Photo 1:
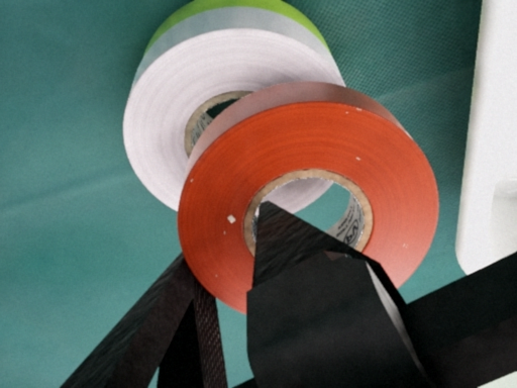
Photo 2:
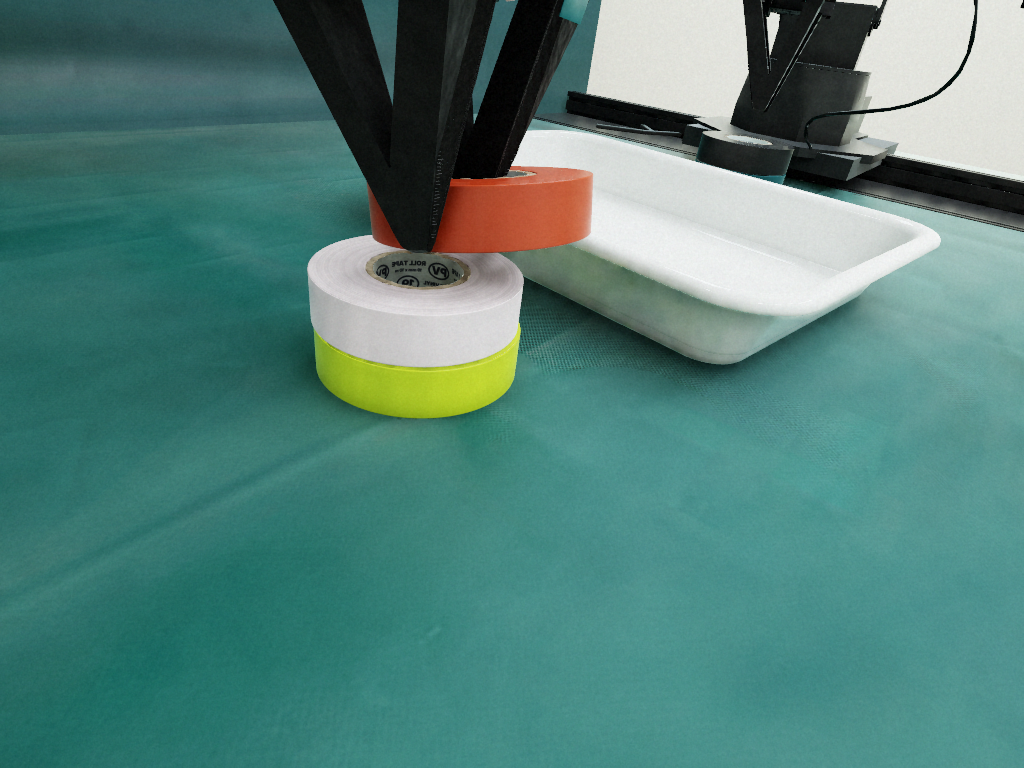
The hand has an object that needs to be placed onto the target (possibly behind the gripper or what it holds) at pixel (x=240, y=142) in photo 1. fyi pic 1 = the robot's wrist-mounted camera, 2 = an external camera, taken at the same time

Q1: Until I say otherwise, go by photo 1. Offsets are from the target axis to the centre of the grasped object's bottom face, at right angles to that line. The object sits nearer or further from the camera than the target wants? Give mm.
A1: Further, 13 mm.
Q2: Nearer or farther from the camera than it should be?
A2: farther
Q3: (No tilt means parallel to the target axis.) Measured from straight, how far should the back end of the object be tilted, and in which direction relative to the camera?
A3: 11°, away from the camera
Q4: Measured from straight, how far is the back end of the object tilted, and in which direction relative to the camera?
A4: 11°, toward the camera
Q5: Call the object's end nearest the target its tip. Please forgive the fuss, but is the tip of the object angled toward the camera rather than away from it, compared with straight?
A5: No
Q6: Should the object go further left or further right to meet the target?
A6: left
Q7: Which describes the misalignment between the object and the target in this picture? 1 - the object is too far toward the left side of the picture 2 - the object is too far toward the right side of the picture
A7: 2
